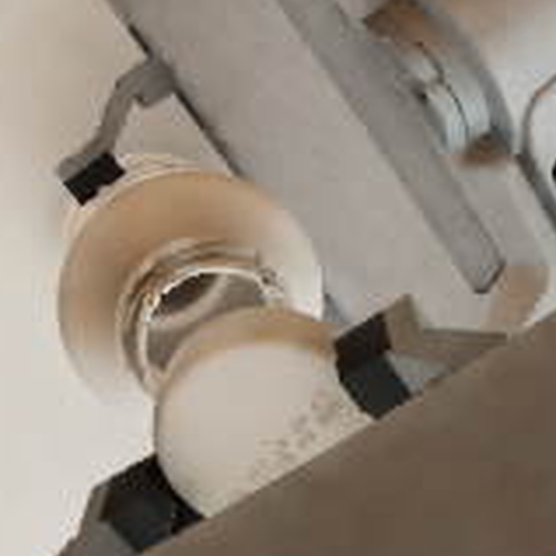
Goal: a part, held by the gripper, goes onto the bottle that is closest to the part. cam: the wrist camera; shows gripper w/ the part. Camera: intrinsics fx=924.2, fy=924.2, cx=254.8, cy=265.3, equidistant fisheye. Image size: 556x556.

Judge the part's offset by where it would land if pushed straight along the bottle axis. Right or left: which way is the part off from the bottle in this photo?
It's off to the right.
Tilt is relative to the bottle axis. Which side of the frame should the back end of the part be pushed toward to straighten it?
Right
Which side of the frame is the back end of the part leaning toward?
Left
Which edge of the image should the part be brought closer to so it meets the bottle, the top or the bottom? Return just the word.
top
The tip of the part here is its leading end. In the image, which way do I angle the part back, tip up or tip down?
Tip down
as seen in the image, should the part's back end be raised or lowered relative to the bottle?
it should be raised.
